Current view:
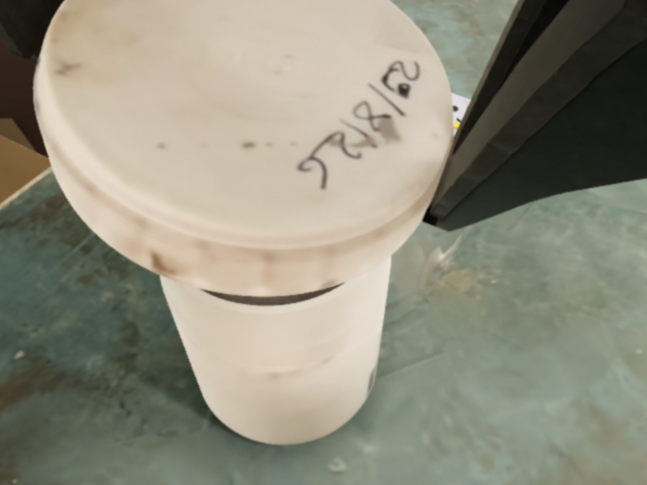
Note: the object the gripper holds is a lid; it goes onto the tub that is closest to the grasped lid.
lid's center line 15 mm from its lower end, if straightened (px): [245, 59]
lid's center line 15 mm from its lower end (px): [263, 66]
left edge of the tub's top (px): [148, 226]

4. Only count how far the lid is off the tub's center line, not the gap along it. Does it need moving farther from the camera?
Yes.
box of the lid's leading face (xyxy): [50, 12, 431, 299]
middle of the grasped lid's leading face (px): [255, 136]
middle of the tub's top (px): [272, 214]
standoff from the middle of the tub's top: 0.035 m
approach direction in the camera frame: [-0.06, 0.60, 0.80]

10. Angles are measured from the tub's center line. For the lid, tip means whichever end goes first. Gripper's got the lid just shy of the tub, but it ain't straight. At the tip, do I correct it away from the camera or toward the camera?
Toward

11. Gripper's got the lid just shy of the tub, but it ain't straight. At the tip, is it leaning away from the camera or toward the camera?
Away
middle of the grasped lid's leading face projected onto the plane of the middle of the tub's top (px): [270, 262]
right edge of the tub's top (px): [390, 202]

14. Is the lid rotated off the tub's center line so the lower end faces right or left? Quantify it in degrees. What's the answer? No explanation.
left, 10 degrees

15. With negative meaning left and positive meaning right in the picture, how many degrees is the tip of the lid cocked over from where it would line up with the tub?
-10°
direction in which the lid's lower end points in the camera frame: [-0.24, 0.52, 0.82]
